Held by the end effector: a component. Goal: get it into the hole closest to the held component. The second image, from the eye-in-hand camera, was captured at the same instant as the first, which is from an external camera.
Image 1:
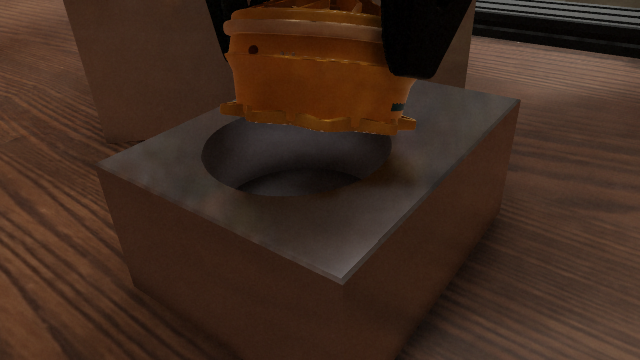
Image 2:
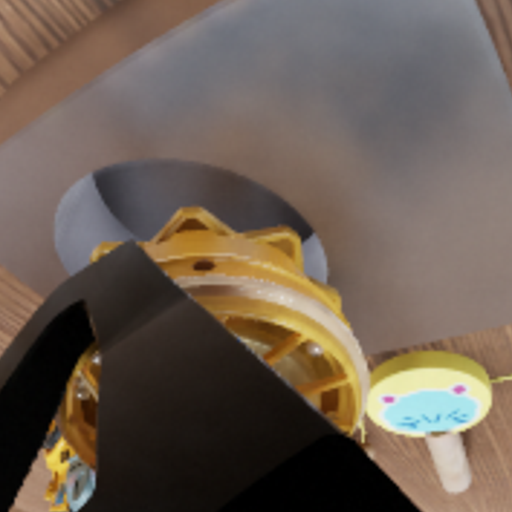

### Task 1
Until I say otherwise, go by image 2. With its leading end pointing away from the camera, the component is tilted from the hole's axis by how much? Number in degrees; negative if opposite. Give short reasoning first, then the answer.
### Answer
If it were straight, the component would be seen about 57° from end-on
It's seen about 41° from end-on
Its tail end leans 57 - 41 = 16° nearer to the camera, so its leading end points further from the camera
Answer: 16

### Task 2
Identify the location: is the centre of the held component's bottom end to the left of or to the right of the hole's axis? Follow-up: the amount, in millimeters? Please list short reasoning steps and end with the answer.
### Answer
Leading end at (204, 323), hole at (185, 266)
Gap along the axis ≈ 8.7 mm
Pushed straight in, it lands at (212, 287)
Its miss has a component of 30.7 px to the right
Scale that way ≈ 5.18 px/mm
Offset = 30.7 / 5.18 = 5.9 mm
Answer: 5.9 mm right

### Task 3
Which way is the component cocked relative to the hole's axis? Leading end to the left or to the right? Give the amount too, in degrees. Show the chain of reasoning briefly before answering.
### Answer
Leading end at (204, 323)
10 mm back along its center line: (205, 360)
If it were straight, that would be at (194, 368)
The difference has a component of 9.1 px to the right
At about 5.66 px/mm, that's 9.1 / 5.66 = 1.6 mm
Its tail end leans asin(1.6 / 10) = 9° that way, so its leading end points to the left
Answer: 9° left

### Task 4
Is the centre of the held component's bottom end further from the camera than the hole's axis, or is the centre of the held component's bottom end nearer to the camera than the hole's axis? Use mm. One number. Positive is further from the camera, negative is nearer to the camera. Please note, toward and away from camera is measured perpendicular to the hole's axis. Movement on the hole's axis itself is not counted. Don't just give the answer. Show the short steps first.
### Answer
Image 2: leading end at (204, 323), hole at (185, 266)
Image 1: leading end at (317, 120), hole at (296, 143)
Let g be the gap along the axis, d the offset away from image 2's camera, and s the offset to the right in image 2
s ≈ 5.9 mm
In image 2 it looks 9.4 mm out along the axis: 0.79 g + 0.62 d - 0.02 s = 9.4
In image 1 it looks 5.9 mm out along the axis: 0.89 g - 0.46 d + 0.03 s = 5.9
Solving: g = 8.7 mm, d = 4.3 mm
Answer: 4.3

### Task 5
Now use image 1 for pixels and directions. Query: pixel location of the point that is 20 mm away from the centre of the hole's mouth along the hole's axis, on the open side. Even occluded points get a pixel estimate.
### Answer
(291, 75)

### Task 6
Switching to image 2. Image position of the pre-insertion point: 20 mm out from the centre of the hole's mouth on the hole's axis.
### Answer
(162, 355)

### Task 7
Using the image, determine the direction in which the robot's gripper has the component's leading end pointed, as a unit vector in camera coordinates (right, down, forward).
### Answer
[-0.06, -0.65, 0.75]

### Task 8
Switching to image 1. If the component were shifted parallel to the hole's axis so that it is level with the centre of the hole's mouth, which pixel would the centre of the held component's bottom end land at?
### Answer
(319, 149)
